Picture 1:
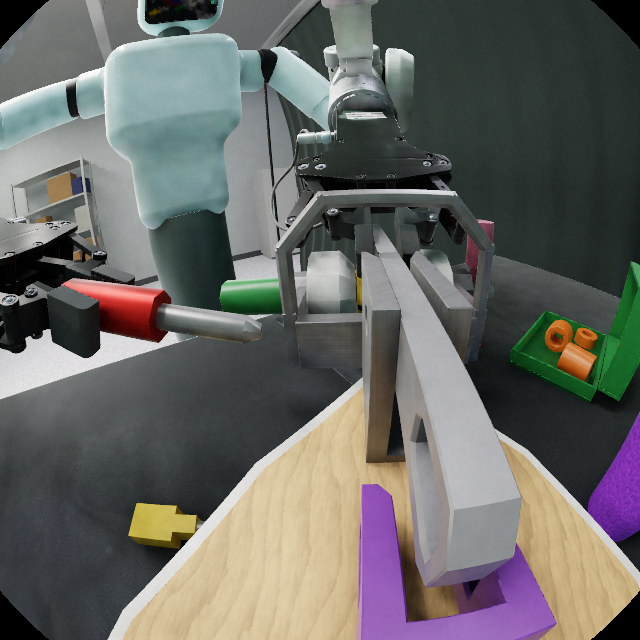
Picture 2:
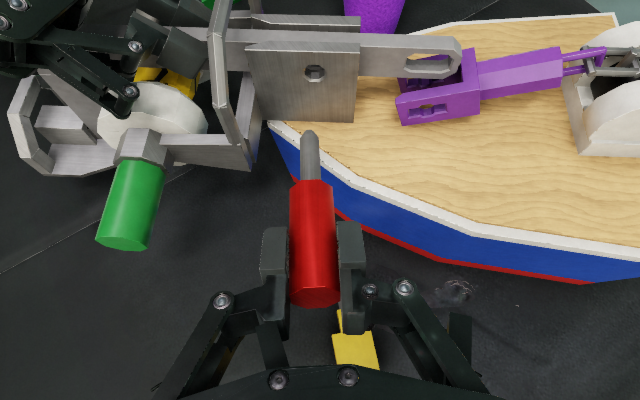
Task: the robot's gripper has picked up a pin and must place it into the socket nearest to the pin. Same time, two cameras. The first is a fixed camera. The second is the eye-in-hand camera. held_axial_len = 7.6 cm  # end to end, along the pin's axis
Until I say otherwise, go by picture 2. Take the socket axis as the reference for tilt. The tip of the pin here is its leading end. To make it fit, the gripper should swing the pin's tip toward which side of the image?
Right

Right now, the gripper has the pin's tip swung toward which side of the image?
Left

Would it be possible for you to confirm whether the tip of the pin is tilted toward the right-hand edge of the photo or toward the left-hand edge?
It is tilted toward the left-hand edge.

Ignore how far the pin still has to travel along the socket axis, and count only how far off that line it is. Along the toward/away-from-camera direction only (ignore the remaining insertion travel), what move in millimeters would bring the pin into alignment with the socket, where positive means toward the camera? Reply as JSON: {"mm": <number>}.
{"mm": 2.3}

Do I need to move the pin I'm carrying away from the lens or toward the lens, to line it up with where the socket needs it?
I need to move it toward the lens.

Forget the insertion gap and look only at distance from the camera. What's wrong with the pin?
Too far from the camera.

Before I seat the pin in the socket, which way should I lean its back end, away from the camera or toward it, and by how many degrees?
Away from the camera, by 14 degrees.

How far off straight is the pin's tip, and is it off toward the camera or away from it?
14°, away from the camera
